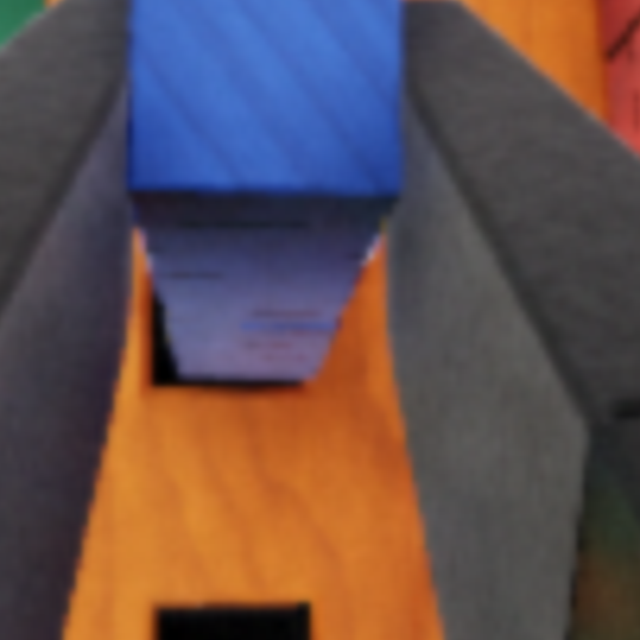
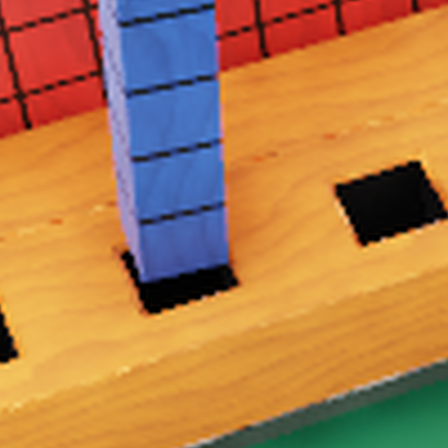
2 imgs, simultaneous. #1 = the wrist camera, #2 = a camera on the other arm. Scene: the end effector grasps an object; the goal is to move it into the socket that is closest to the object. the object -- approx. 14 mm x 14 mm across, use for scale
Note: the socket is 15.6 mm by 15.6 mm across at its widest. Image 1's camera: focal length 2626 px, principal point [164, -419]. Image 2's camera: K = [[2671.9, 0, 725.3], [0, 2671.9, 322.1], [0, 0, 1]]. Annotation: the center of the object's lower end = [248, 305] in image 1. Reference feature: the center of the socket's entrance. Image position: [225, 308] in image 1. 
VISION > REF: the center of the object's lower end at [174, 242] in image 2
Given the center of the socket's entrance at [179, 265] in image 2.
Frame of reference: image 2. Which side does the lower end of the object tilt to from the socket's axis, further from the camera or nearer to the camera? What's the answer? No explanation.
Further
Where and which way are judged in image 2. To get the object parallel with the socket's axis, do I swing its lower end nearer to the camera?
Yes
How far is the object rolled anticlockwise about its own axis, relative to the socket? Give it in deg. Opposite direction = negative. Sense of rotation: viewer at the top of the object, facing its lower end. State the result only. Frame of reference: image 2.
-2
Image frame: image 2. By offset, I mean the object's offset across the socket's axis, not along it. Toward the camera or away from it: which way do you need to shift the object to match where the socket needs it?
Toward
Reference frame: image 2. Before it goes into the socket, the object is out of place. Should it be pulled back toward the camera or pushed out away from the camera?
Pulled back
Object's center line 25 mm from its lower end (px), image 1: [249, 280]
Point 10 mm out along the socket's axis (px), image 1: [232, 290]
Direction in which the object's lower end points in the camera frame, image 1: [0.02, 0.35, 0.94]
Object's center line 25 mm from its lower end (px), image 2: [165, 133]
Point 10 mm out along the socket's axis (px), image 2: [169, 221]
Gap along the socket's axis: 0.33 cm
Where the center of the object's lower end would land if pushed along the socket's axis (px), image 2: [177, 256]
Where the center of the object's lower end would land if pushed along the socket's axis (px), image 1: [245, 311]
